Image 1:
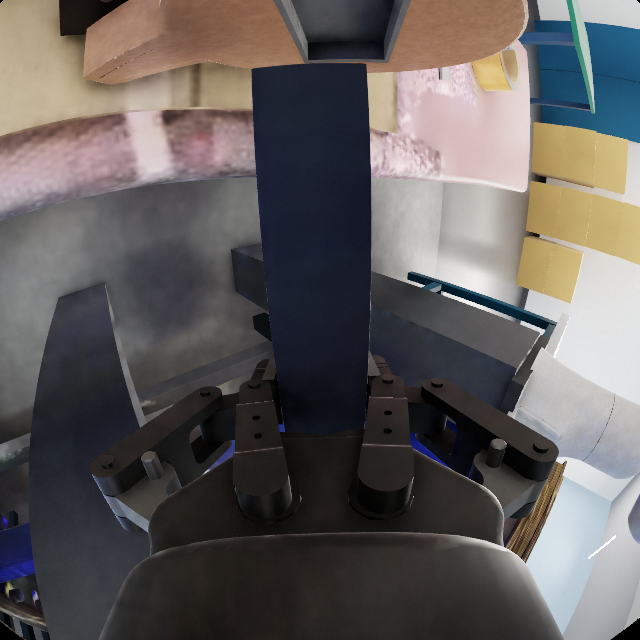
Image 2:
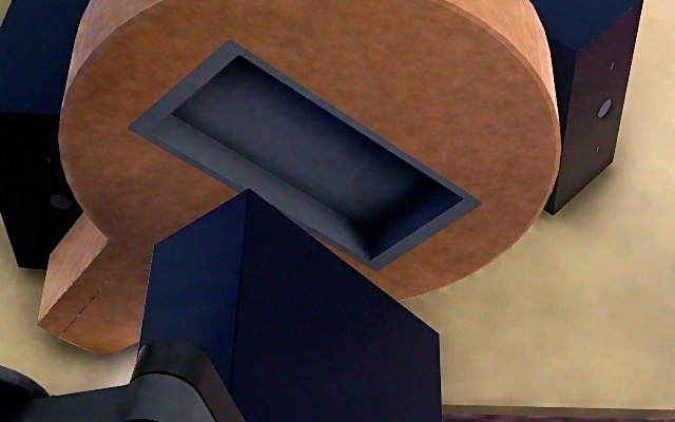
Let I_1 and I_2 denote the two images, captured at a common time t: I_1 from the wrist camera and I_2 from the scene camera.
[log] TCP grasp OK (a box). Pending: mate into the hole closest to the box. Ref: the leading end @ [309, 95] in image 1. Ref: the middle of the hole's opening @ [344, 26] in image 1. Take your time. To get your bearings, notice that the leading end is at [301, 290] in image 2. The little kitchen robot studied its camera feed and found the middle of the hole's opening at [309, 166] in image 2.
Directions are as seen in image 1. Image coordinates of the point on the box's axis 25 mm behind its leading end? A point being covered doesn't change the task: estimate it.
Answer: [312, 151]

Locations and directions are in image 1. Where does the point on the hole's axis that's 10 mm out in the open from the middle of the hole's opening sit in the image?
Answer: [345, 47]

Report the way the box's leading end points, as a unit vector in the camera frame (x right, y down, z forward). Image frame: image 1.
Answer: [-0.04, -0.90, -0.42]

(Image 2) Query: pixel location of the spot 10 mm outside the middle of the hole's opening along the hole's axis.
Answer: [309, 194]

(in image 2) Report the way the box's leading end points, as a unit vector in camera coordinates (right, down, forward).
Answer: [0.02, -0.74, 0.67]

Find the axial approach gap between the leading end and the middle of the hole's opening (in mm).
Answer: 28

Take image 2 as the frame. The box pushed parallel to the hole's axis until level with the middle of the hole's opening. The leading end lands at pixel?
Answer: [304, 211]

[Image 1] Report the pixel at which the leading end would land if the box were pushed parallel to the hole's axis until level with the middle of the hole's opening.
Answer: [308, 38]

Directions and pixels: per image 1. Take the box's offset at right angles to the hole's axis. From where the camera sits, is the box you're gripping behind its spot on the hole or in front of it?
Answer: Behind

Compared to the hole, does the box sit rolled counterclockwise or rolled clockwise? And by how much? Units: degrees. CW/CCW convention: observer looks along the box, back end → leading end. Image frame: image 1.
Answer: 7 degrees clockwise

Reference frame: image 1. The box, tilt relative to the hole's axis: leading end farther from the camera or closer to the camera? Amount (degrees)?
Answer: 2 degrees farther

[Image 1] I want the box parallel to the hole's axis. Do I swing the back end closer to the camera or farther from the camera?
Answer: farther

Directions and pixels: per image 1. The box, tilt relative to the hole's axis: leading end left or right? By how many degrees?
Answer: 1 degree left

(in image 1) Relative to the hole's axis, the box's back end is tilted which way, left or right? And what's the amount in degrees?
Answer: 1 degree right

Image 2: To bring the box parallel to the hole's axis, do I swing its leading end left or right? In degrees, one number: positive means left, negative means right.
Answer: +1
